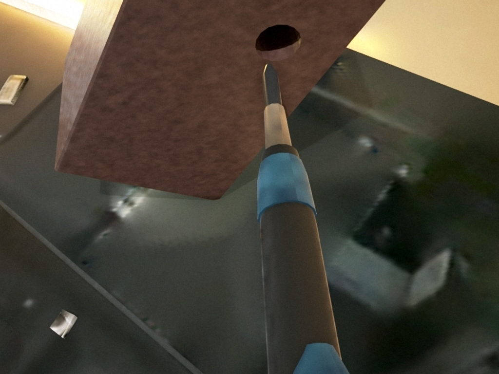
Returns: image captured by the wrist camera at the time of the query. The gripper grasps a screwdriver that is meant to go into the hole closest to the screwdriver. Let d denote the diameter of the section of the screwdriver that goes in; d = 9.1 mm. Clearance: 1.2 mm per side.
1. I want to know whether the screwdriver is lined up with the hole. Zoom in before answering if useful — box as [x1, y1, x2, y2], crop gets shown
[240, 20, 430, 210]
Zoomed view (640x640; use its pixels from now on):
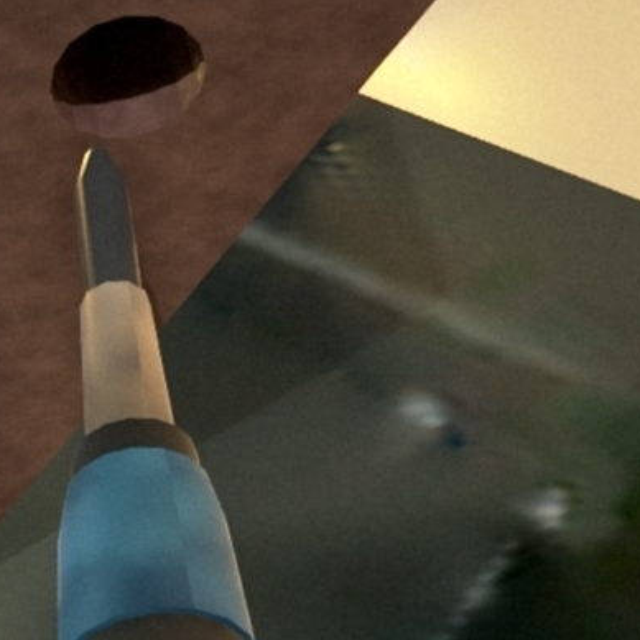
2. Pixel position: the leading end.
[96, 155]
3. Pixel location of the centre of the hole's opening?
[128, 78]
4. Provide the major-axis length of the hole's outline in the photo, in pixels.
158 px
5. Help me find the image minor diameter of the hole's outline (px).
118 px
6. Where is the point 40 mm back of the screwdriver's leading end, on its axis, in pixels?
[148, 585]
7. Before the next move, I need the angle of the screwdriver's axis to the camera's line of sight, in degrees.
39.4°
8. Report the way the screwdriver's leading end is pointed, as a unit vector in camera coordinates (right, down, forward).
[-0.05, -0.78, 0.62]
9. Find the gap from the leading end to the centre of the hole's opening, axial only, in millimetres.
5.8 mm
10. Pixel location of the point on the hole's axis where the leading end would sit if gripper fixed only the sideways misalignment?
[140, 131]
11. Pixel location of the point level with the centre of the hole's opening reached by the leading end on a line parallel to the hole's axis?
[85, 102]
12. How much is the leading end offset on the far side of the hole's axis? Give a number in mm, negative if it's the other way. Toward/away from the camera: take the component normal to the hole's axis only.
1.2
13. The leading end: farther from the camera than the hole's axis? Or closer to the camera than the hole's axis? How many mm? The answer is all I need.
farther, 1.2 mm
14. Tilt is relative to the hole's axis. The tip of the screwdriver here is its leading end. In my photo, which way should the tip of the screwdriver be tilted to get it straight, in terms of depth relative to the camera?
Toward the camera
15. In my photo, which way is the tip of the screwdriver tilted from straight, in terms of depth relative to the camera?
Away from the camera
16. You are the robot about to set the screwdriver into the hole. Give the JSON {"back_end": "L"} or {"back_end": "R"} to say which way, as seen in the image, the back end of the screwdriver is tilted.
{"back_end": "L"}
